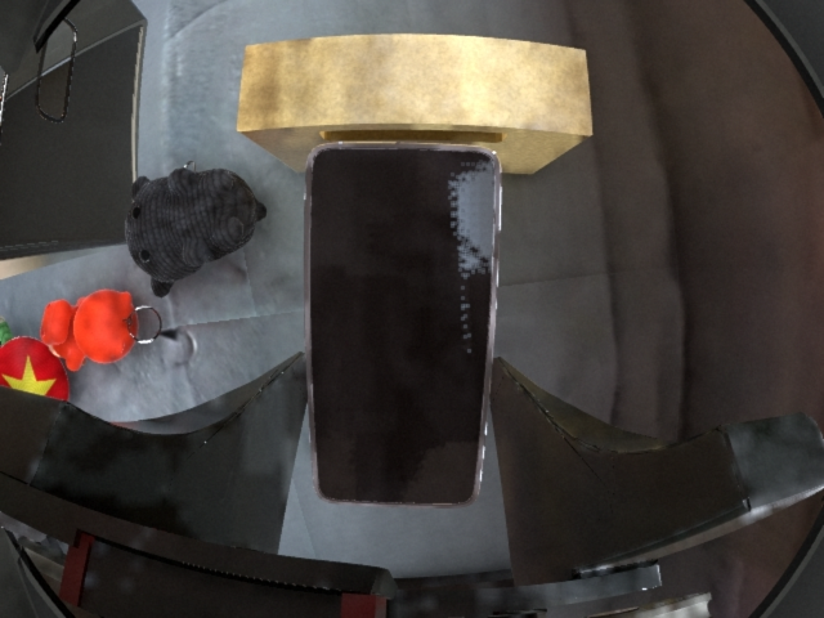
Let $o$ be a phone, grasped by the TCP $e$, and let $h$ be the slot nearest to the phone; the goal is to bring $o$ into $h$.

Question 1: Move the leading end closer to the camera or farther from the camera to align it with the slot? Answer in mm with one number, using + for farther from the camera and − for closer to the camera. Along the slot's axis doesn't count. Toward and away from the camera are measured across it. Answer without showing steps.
13.8
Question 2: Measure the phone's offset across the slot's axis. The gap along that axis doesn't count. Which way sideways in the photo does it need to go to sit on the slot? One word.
right
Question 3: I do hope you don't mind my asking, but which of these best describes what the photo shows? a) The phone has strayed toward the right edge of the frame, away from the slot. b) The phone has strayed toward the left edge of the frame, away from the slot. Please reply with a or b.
b
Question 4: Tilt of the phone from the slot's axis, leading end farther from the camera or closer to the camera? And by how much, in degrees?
closer, 3°
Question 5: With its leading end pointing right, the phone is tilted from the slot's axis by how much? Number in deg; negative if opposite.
1
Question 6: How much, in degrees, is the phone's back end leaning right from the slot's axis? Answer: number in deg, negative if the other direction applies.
-1
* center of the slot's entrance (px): (413, 135)
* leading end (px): (404, 144)
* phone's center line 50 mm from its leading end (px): (400, 287)
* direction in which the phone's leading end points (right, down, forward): [0.03, -0.99, -0.17]
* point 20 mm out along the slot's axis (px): (412, 185)
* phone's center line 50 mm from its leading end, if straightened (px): (402, 287)
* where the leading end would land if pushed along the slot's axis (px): (404, 124)
